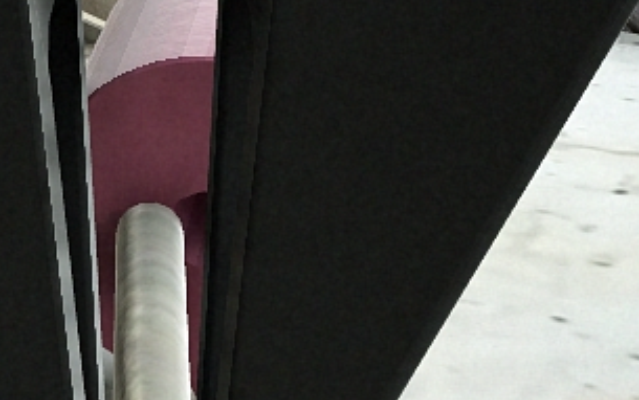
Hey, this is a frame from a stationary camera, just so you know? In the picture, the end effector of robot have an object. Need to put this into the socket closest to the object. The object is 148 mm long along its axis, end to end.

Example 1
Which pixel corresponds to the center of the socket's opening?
(208, 229)

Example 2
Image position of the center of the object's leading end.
(150, 226)

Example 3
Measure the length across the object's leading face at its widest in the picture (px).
67

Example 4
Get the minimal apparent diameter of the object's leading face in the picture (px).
57

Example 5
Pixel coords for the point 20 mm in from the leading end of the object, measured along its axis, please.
(145, 317)

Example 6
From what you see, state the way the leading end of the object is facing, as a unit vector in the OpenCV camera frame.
[0.03, -0.53, 0.85]

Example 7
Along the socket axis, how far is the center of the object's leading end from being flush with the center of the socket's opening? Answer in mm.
0.6 mm

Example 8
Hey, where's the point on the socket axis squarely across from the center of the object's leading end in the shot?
(207, 232)

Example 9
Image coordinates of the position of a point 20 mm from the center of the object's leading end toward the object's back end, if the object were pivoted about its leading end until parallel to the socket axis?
(126, 304)

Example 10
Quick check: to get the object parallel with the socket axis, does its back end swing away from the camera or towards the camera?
towards
